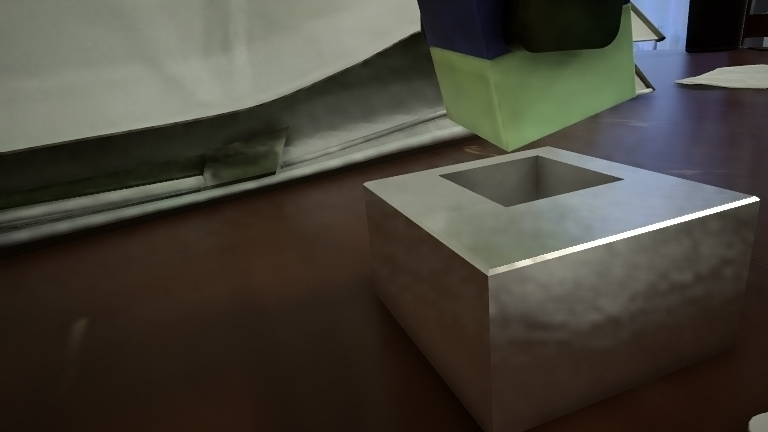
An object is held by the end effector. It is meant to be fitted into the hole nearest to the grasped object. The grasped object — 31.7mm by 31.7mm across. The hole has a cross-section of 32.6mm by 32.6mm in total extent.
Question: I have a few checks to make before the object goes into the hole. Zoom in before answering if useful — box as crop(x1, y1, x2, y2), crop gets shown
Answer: crop(358, 0, 768, 410)
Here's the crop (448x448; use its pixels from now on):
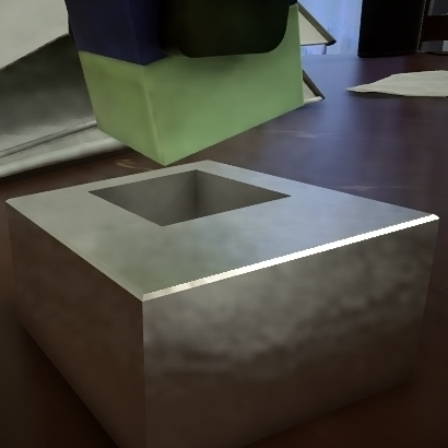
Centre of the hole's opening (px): x=181, y=193
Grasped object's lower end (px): x=191, y=119
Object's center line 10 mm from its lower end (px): x=183, y=75
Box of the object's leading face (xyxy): [98, 82, 305, 167]
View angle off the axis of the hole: 73.8°
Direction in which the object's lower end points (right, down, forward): [0.31, 0.83, 0.47]
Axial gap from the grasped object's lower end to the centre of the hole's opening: 16.9 mm
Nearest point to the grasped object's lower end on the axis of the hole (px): x=181, y=119
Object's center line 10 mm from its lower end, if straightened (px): x=191, y=72
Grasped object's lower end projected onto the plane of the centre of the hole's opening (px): x=190, y=193
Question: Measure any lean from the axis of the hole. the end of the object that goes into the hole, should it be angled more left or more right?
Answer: left
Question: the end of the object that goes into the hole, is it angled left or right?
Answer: right
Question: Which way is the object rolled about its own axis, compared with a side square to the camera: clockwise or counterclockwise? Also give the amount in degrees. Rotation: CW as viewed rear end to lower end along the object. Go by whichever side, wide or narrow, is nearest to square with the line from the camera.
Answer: 28.8° counterclockwise
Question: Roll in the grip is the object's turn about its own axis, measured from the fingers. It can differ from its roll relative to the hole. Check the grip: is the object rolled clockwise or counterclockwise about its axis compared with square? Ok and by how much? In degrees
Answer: 4.2° clockwise
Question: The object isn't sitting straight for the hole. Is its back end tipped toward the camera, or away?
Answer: Toward
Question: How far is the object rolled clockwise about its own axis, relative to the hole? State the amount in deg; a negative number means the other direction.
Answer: 5.2
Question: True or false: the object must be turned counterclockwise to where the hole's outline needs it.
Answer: True
